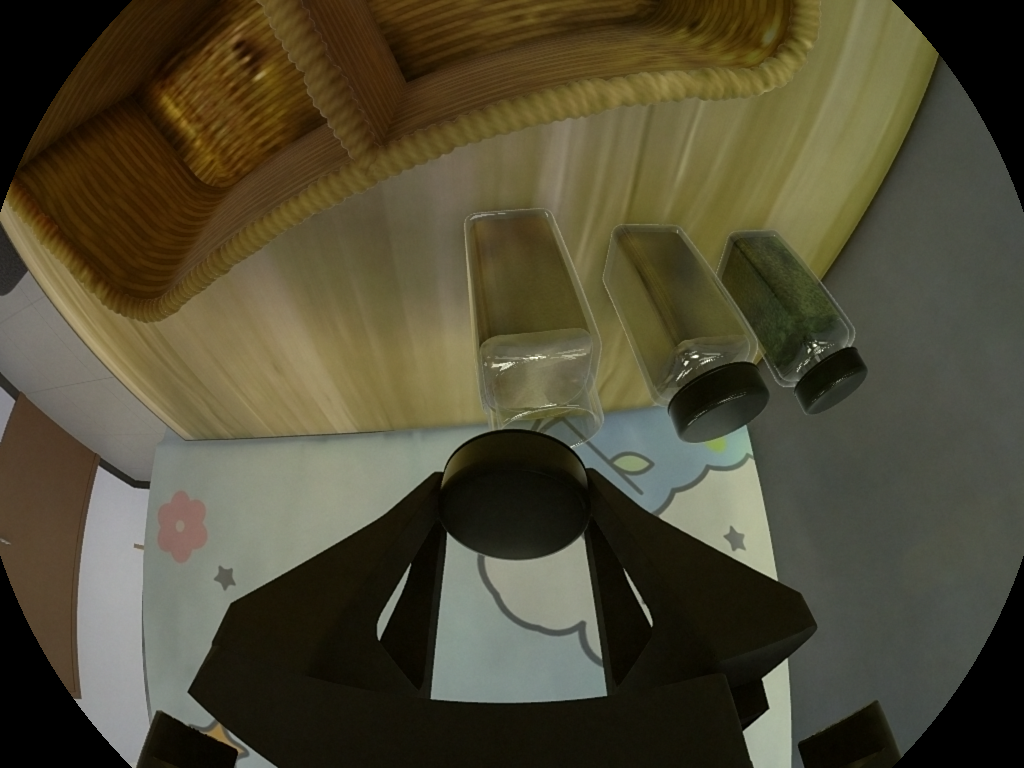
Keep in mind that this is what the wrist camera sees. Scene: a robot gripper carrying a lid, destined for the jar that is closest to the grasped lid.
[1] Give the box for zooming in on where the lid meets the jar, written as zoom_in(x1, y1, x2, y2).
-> zoom_in(390, 340, 700, 650)
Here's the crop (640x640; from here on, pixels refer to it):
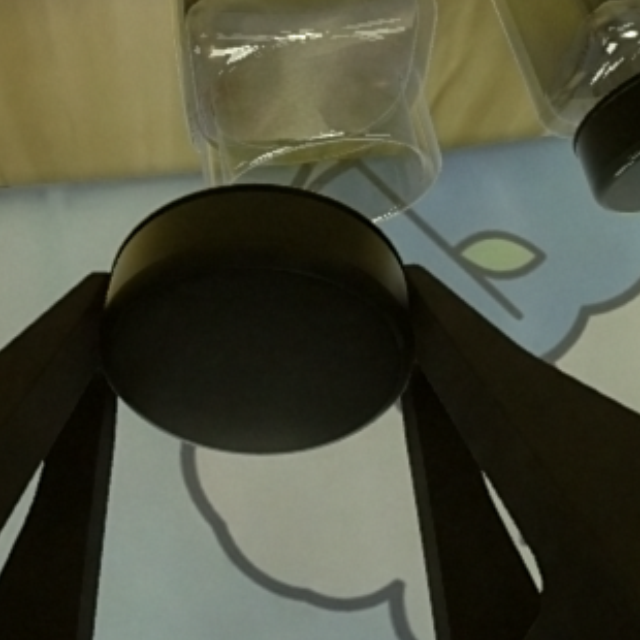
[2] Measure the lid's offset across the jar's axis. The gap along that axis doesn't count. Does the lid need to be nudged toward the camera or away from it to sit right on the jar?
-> Away from it
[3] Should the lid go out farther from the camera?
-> Yes
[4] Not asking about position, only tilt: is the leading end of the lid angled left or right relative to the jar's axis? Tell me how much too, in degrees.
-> right, 6°
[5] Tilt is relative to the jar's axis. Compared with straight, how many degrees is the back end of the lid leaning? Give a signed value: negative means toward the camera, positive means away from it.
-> -29°
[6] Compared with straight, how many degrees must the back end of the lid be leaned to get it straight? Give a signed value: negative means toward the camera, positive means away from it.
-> +29°
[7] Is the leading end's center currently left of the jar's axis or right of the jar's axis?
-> left
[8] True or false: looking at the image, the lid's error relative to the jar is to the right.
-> False
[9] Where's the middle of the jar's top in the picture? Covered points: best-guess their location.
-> [327, 195]
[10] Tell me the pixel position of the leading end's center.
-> [258, 302]
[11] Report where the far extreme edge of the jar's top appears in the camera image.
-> [330, 239]
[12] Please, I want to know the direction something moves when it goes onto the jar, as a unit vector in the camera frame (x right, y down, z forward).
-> [-0.13, -0.82, 0.55]
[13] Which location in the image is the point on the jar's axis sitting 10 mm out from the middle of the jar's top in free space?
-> [339, 254]
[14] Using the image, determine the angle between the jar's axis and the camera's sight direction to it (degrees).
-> 65°
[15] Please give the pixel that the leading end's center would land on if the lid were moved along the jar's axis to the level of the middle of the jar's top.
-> [244, 203]
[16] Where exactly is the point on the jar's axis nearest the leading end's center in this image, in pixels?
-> [347, 291]
